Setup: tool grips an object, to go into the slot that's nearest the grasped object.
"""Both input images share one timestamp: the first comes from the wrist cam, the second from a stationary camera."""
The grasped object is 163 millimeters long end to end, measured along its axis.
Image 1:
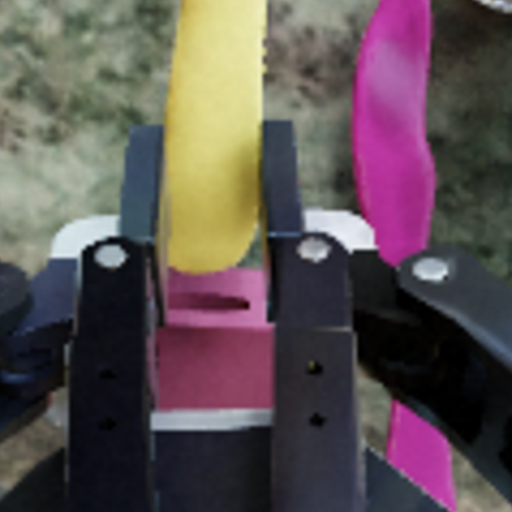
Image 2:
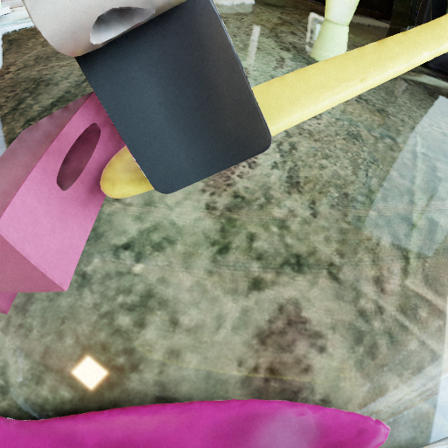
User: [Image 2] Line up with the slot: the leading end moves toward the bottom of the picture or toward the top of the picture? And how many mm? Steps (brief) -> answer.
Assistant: Leading end at (103, 177), slot at (80, 153)
Gap along the axis ≈ 2.6 mm
Pushed straight in, it lands at (96, 180)
Its miss has a component of 30.6 px toward the bottom of the picture
Scale that way ≈ 4.19 px/mm
Offset = 30.6 / 4.19 = 7.3 mm
=> 7.3 mm up
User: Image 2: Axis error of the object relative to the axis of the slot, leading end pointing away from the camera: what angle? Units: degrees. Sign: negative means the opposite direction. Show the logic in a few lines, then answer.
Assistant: If it were straight, the object would be seen about 50° from end-on
It's seen about 56° from end-on
Its tail end leans 56 - 50 = 6° further from the camera, so its leading end points nearer to the camera
=> -6
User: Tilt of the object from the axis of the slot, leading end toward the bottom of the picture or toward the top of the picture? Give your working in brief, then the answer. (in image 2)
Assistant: Leading end at (103, 177)
50 mm back along its center line: (301, 89)
If it were straight, that would be at (307, 106)
The difference has a component of 16.8 px toward the top of the picture
At about 5.05 px/mm, that's 16.8 / 5.05 = 3.3 mm
Its tail end leans asin(3.3 / 50) = 4° that way, so its leading end points toward the bottom of the picture
=> down
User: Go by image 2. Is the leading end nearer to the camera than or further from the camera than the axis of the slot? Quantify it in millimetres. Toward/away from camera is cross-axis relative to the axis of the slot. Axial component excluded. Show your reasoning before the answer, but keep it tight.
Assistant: Image 2: leading end at (103, 177), slot at (80, 153)
Image 1: leading end at (202, 271), slot at (197, 302)
Let g be the gap along the axis, d the offset away from image 2's camera, and s the offset downward in image 2
s ≈ 7.3 mm
In image 2 it looks 2.9 mm out along the axis: 0.74 g + 0.67 d - 0.04 s = 2.9
In image 1 it looks -0.1 mm across the axis (right is positive): -0.97 d + 0.24 s = -0.1
Solving: g = 2.6 mm, d = 1.9 mm
=> 1.9 mm further
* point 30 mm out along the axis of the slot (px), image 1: (219, 194)
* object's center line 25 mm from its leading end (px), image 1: (205, 182)
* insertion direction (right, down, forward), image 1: [-0.15, 0.71, 0.69]
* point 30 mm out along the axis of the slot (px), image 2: (186, 110)
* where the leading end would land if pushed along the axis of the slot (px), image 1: (201, 280)
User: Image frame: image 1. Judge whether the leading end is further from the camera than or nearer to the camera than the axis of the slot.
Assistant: further
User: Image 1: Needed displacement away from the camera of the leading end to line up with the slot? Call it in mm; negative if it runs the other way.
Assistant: -7.6
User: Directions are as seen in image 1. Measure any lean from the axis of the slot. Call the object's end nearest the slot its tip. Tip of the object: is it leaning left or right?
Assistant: Right.
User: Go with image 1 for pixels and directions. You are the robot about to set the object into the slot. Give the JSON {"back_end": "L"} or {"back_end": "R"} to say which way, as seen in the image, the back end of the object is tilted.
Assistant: {"back_end": "L"}
